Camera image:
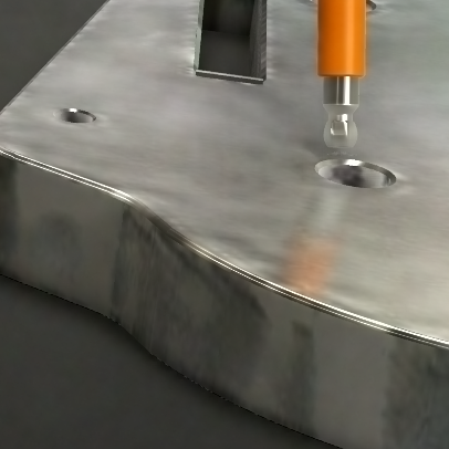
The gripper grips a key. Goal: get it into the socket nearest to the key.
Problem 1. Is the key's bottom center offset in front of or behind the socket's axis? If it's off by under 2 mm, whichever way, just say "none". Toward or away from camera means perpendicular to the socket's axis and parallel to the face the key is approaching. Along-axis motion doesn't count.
Behind
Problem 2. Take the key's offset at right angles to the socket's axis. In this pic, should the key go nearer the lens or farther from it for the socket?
Nearer
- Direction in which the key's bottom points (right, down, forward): [-0.01, 1.00, 0.00]
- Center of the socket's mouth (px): x=355, y=173
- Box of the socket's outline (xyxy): [318, 160, 392, 186]
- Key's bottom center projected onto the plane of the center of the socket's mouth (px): x=337, y=164
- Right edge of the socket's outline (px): x=392, y=179
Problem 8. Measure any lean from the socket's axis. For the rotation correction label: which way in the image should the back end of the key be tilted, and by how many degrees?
Right, 9°
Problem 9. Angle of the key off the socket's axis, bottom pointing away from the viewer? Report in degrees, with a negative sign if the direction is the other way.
-19
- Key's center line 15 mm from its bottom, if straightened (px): x=354, y=58
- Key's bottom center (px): x=340, y=147
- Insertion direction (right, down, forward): [-0.15, 0.93, 0.33]
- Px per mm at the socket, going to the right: 6.3
